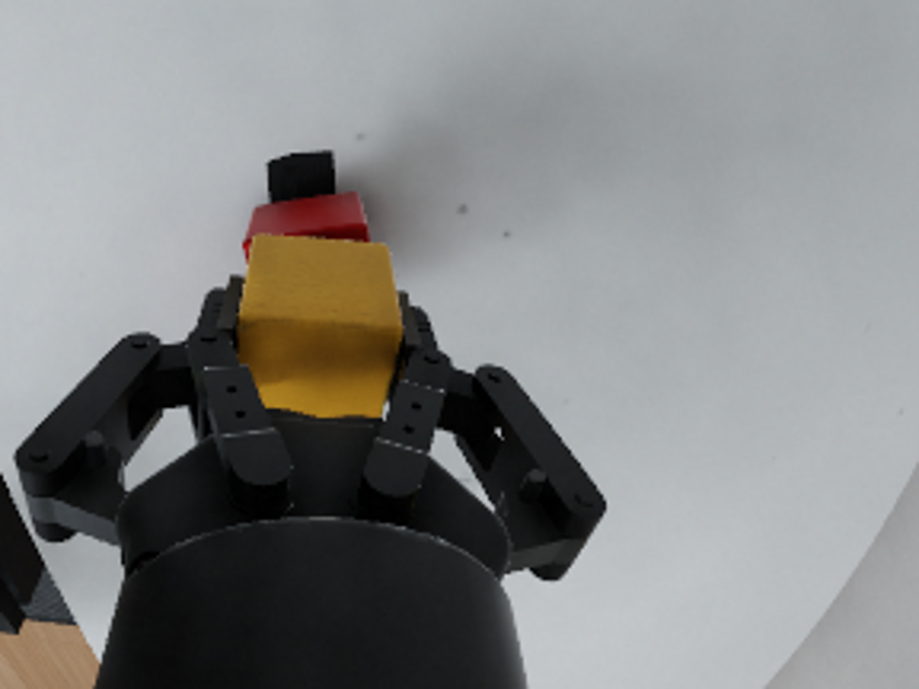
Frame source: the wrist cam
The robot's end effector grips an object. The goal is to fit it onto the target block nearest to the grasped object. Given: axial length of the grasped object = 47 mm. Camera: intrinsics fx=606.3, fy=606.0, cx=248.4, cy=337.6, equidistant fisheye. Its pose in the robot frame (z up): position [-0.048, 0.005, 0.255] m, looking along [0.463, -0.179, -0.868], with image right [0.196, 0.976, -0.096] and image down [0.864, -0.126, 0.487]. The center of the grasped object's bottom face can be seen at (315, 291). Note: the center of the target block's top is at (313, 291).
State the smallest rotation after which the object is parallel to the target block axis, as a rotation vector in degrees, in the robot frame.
[-2, -11, 0]
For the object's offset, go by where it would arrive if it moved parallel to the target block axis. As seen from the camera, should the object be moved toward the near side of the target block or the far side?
far
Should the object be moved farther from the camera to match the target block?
Yes
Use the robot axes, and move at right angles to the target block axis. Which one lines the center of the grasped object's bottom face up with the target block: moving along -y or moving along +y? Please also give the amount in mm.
1.3 mm -y
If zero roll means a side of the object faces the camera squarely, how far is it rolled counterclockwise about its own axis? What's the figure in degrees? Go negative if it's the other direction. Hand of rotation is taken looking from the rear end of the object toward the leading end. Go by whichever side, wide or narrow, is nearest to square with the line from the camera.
-4
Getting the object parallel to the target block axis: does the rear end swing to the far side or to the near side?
Near side
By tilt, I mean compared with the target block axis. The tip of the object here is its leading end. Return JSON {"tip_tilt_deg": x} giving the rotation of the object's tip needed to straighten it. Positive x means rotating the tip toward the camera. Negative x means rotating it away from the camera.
{"tip_tilt_deg": -11}
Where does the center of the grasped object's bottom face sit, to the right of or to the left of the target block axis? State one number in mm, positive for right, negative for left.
0.8
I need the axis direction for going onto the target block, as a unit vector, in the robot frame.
[0.00, 0.00, -1.00]
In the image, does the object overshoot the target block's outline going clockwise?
Yes.
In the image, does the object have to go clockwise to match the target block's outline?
No.
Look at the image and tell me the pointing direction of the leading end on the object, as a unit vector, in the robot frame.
[-0.19, 0.04, -0.98]
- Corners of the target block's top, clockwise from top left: (241, 242), (367, 224), (380, 337), (265, 352)
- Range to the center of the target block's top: 22.9 cm
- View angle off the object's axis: 36 degrees
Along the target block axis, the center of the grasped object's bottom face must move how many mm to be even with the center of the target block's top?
Can't tell exactly at this size: about 0 to 20 mm. A closer look would help.
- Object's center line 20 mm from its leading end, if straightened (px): (316, 316)
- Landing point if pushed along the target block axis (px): (315, 282)
